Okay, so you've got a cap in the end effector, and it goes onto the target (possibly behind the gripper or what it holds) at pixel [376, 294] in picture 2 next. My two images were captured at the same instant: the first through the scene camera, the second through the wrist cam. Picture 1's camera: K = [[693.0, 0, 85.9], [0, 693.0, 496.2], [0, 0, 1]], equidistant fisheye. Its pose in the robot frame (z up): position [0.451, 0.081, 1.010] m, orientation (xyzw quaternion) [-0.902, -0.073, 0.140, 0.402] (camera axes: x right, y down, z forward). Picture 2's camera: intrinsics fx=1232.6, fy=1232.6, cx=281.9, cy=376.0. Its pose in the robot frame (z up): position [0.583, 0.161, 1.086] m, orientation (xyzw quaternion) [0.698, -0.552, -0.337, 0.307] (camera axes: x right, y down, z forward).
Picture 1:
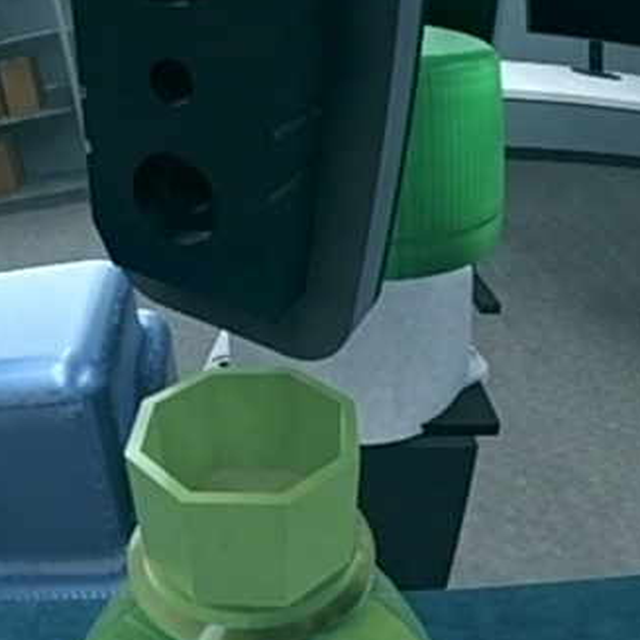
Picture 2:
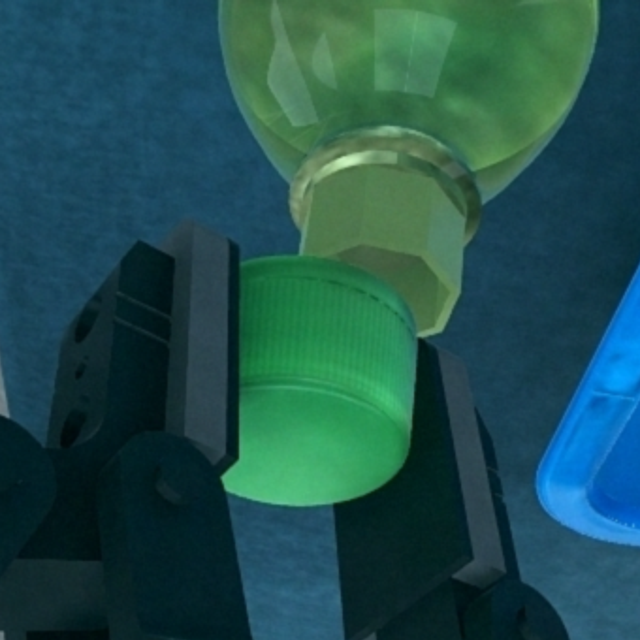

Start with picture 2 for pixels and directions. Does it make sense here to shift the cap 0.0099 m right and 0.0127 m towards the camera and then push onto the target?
Not yet. That move goes the wrong way. Swing the cap's back end 3.5 degrees left, pivoting on its leading end. Move the cap 0.0099 m right and 0.0127 m away from the camera. Then guide it straight on.
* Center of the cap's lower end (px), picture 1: (350, 214)
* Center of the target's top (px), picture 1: (246, 427)
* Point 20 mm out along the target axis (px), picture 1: (230, 244)
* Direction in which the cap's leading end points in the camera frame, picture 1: [0.20, 0.70, 0.68]
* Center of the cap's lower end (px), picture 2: (299, 331)
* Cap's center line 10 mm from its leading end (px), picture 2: (294, 394)
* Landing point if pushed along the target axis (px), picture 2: (315, 227)
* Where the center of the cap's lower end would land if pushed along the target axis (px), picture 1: (351, 369)
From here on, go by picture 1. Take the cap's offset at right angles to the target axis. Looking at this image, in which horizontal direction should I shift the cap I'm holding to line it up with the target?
To the left.
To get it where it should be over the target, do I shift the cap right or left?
left
